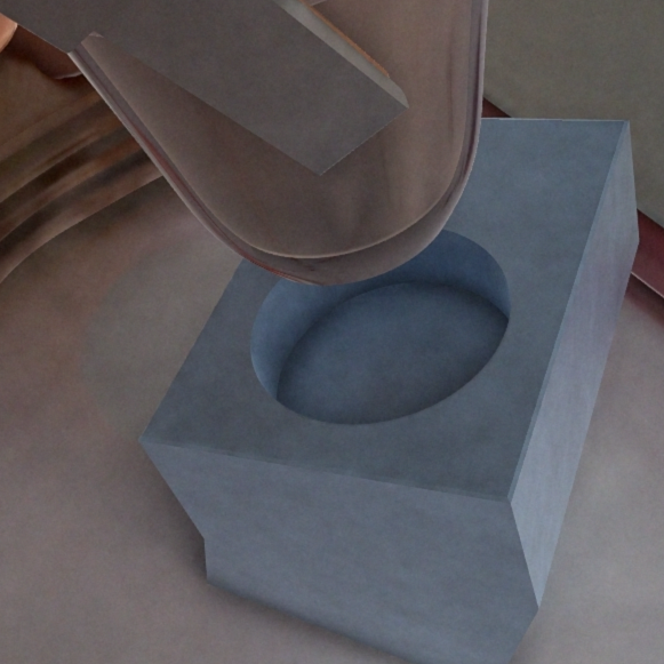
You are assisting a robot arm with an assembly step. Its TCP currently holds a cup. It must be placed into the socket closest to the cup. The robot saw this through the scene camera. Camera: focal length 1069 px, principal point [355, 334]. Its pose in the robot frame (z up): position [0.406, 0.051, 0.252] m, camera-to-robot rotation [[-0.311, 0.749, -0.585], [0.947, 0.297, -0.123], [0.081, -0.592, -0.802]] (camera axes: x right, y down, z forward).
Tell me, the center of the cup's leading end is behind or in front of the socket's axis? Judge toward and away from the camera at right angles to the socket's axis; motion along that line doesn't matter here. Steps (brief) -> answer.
Leading end at [349, 211], socket at [377, 317]
Gap along the axis ≈ 33.2 mm
Pushed straight in, it lands at [390, 330]
Its miss has a component of 17.1 px toward the viewer
Scale that way ≈ 3.44 px/mm
Offset = 17.1 / 3.44 = 5.0 mm
Answer: In front

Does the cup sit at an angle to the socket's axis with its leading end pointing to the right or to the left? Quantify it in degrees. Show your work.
Leading end at [349, 211]
10 mm back along its center line: [336, 168]
If it were straight, that would be at [335, 169]
The difference has a component of 1.3 px to the right
At about 5.68 px/mm, that's 1.3 / 5.68 = 0.2 mm
Its tail end leans asin(0.2 / 10) = 1° that way, so its leading end points to the left
Answer: Left, 1 degree

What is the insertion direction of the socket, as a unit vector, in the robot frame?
[0.00, 0.34, -0.94]

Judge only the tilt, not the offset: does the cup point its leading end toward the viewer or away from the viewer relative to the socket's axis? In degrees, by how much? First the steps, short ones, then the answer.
If it were straight, the cup would be seen about 51° from end-on
It's seen about 51° from end-on
Its tail end leans 51 - 51 = 0°
Answer: 0 degrees

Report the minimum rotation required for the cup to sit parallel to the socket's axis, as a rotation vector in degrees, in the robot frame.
[1, 1, 0]
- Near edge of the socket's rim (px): [410, 414]
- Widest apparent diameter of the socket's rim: 267 px
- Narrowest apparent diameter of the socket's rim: 188 px
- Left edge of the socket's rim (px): [251, 360]
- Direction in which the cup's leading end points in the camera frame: [0.23, 0.67, 0.71]
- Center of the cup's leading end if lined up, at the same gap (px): [335, 197]
